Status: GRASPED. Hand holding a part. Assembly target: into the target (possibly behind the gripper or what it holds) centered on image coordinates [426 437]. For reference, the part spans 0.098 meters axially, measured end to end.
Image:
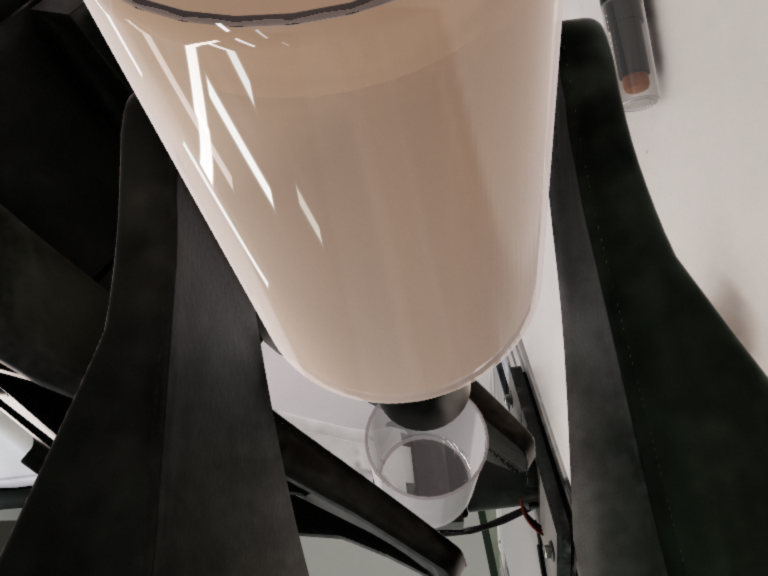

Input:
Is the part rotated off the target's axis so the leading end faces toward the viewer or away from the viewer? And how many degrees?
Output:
1° away
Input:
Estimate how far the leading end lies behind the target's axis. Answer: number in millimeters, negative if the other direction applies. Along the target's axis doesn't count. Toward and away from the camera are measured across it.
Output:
+5
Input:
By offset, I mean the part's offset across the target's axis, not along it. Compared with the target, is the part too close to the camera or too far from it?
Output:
Too far
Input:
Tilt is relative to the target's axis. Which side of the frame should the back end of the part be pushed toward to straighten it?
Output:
Right
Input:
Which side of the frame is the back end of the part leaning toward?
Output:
Left
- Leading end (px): (424, 389)
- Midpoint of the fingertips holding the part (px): (380, 131)
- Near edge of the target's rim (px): (423, 496)
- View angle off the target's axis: 20°
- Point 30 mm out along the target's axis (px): (430, 367)
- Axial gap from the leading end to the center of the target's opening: 11 mm
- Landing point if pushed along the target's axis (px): (423, 414)
